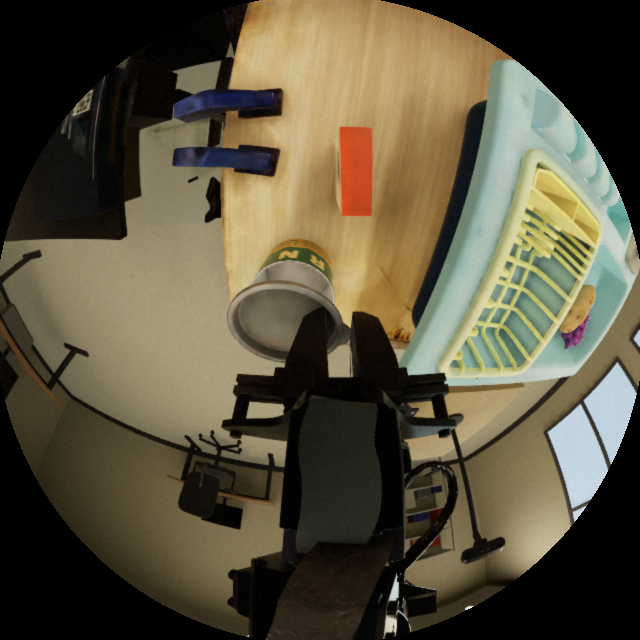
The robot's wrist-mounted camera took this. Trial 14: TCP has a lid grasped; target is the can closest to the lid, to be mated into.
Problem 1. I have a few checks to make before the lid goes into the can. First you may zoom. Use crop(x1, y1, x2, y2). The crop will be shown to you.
crop(200, 160, 410, 370)
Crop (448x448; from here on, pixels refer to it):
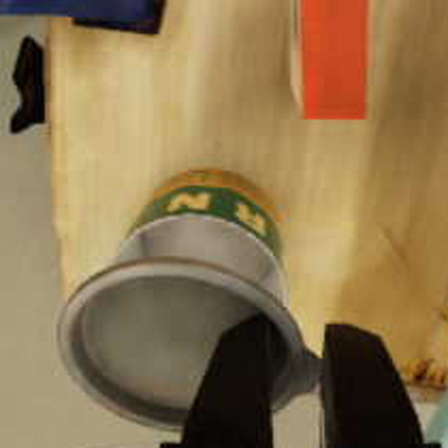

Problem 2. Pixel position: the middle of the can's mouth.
(195, 299)

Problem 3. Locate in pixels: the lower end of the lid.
(182, 342)

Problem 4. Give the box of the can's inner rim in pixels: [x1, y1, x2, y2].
[110, 217, 283, 365]

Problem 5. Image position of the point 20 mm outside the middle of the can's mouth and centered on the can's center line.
(187, 333)

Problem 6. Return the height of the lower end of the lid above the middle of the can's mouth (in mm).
37.3

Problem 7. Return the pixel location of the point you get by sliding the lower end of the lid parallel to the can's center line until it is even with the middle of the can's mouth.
(199, 273)

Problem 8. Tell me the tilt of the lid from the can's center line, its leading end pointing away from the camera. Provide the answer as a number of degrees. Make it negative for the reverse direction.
-7.8

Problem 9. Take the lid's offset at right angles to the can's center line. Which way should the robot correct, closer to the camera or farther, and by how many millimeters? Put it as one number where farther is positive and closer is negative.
+10.5 mm

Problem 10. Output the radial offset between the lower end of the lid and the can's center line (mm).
10.5
